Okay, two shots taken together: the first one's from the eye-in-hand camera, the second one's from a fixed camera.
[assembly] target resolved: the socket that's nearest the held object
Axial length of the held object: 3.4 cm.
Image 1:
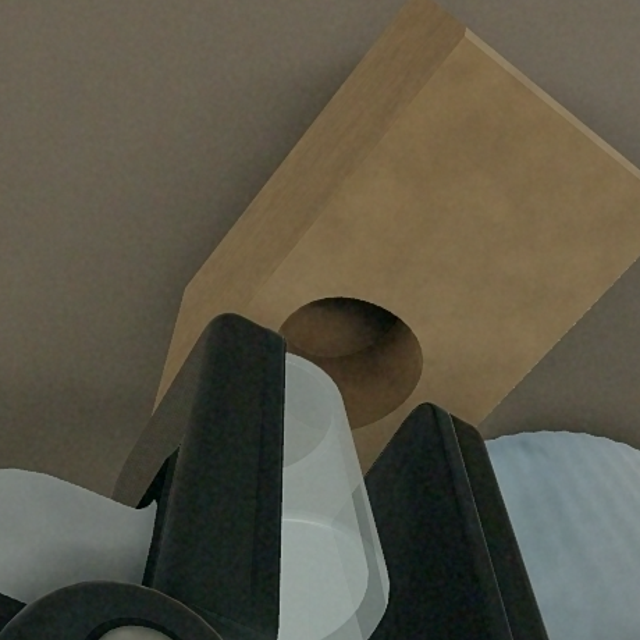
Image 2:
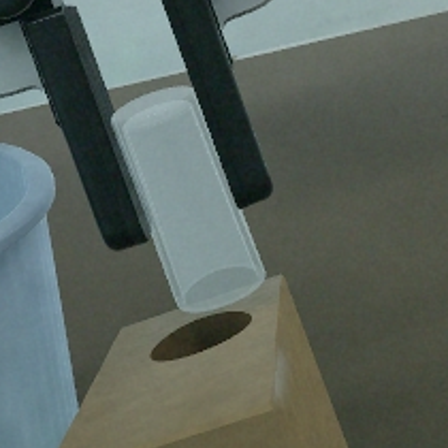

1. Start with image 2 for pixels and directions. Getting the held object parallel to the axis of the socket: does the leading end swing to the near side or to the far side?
Near side

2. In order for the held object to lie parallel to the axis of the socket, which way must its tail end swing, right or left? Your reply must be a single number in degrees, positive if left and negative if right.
0

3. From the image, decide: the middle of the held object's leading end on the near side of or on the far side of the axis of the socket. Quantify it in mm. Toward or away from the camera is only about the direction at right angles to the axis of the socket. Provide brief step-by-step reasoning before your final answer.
Image 2: leading end at (220, 287), socket at (200, 334)
Image 1: leading end at (271, 415), socket at (344, 365)
Let g be the gap along the axis, d the offset away from image 2's camera, and s the offset to the right in image 2
s ≈ 6.0 mm
In image 2 it looks 6.1 mm out along the axis: 0.96 g + 0.29 d - 0.01 s = 6.1
In image 1 it looks 4.6 mm out along the axis: 0.49 g + 0.74 d - 0.46 s = 4.6
Solving: g = 4.3 mm, d = 7.1 mm
So: Far side, 7.1 mm

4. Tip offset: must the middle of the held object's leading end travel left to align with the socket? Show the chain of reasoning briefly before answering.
Leading end at (220, 287), socket at (200, 334)
Gap along the axis ≈ 4.3 mm
Pushed straight in, it lands at (229, 310)
Its miss has a component of 35.9 px right
Scale that way ≈ 6.02 px/mm
Offset = 35.9 / 6.02 = 6.0 mm
So: Yes
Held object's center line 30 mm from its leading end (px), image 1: (288, 567)
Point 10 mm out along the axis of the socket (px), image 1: (349, 413)
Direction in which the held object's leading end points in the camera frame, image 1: [-0.10, -0.23, 0.97]
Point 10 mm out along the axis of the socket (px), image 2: (179, 279)
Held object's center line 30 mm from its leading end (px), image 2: (161, 127)
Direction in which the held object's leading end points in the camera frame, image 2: [0.31, 0.90, 0.31]
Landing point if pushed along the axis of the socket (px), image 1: (272, 395)
